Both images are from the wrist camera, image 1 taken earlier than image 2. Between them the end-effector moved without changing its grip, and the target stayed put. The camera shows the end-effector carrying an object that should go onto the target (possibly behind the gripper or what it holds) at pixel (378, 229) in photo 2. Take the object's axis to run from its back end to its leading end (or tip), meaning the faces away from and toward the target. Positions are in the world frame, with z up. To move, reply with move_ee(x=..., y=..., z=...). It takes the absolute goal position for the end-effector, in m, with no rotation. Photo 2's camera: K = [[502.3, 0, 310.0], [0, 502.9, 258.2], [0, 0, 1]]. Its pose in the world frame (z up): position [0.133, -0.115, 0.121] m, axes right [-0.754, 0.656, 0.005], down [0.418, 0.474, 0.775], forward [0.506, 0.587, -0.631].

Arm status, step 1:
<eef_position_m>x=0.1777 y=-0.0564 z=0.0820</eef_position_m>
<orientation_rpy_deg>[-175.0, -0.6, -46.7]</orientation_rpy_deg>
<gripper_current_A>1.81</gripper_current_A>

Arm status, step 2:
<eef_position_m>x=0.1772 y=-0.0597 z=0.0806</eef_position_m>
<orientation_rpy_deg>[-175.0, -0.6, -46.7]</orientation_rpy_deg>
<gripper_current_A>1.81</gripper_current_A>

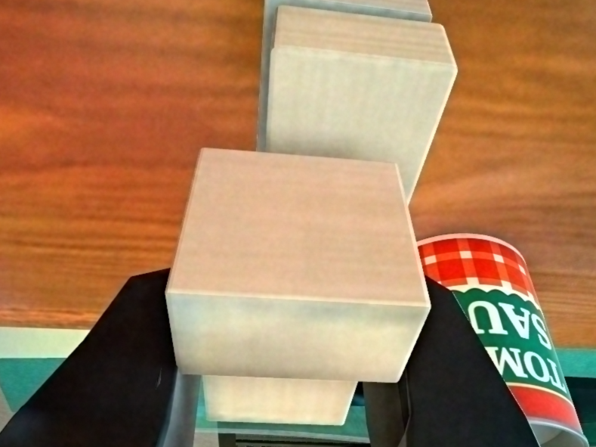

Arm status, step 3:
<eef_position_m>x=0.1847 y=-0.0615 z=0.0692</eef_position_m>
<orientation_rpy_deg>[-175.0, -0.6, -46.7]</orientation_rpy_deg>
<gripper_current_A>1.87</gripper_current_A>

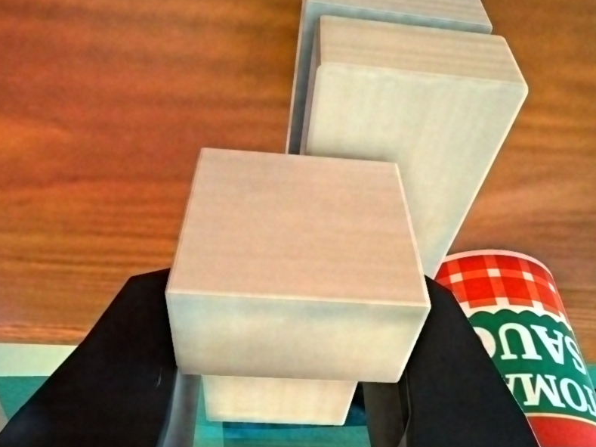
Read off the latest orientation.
[-175.0, -0.6, -46.7]
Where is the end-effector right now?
x=0.1847 y=-0.0615 z=0.0692
